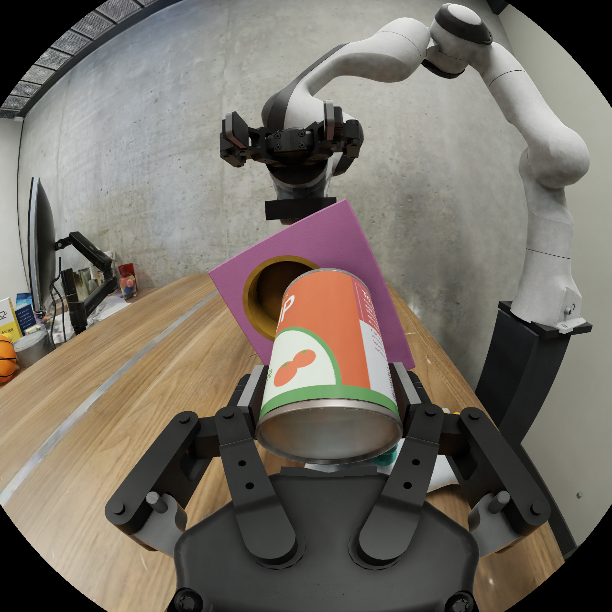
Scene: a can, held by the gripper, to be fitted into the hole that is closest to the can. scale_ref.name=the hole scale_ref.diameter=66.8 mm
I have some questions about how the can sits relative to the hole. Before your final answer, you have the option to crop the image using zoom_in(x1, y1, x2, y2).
zoom_in(130, 220, 450, 540)
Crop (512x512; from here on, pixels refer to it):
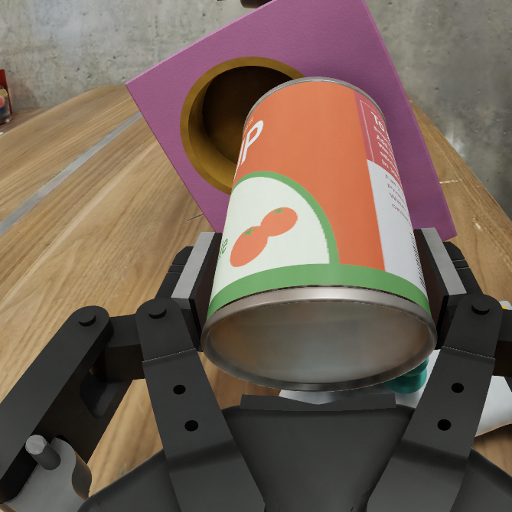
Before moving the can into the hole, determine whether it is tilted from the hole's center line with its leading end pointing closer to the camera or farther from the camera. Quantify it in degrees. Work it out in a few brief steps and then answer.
If it were straight, the can would be seen about 20° from end-on
It's seen about 36° from end-on
Its rear end leans 36 - 20 = 16° farther from the camera, so its leading end points closer to the camera
Answer: 16° closer
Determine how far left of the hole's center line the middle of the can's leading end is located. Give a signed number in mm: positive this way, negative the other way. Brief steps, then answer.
Leading end at (315, 141), hole at (253, 132)
Gap along the axis ≈ 14.4 mm
Pushed straight in, it lands at (315, 130)
Its miss has a component of 60.3 px right
Scale that way ≈ 2.05 px/mm
Offset = 60.3 / 2.05 = 29.4 mm
Answer: -29.4
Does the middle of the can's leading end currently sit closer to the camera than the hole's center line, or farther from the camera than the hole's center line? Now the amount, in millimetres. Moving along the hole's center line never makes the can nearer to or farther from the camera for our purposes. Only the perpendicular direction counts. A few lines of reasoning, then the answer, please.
Leading end at (315, 141), hole at (253, 132)
Gap along the axis ≈ 14.4 mm
Pushed straight in, it lands at (315, 130)
Its miss has a component of 13.2 px closer to the camera
Scale that way ≈ 1.93 px/mm
Offset = 13.2 / 1.93 = 6.8 mm
Answer: 6.8 mm closer
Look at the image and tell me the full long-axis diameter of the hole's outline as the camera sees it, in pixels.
134
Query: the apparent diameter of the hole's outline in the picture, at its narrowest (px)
125
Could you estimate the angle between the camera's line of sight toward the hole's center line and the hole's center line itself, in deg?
21
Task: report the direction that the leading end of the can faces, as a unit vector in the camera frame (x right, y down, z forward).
[0.05, -0.59, 0.81]
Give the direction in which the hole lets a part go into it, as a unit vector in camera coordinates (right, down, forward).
[0.07, -0.34, 0.94]
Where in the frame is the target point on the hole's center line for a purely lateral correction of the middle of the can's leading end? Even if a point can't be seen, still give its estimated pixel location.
(249, 143)
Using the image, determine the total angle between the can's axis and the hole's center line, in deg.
16
